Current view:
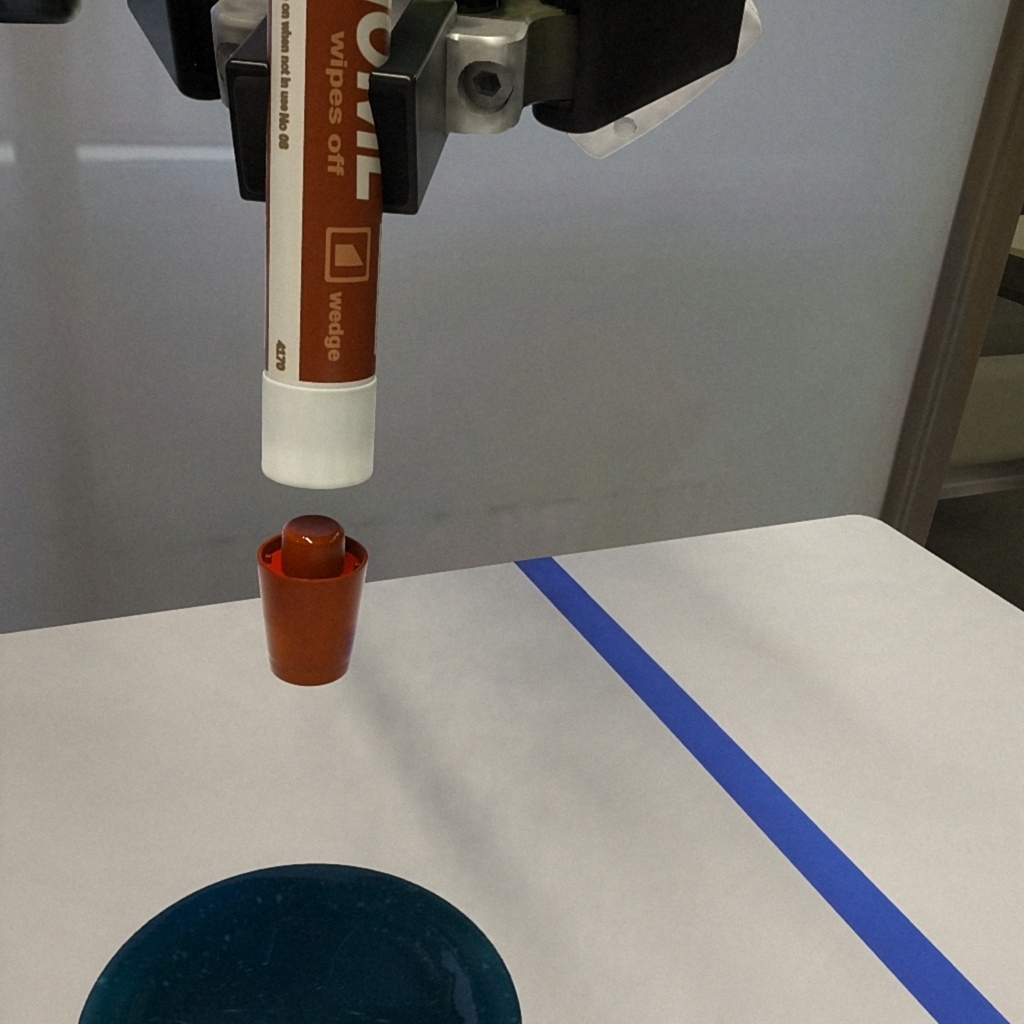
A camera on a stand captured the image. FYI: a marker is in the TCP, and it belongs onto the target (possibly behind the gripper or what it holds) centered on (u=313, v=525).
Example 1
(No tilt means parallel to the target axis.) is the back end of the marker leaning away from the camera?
yes
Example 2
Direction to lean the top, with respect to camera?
Toward the camera.
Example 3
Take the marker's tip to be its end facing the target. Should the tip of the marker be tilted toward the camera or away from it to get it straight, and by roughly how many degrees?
Away from the camera, 5°
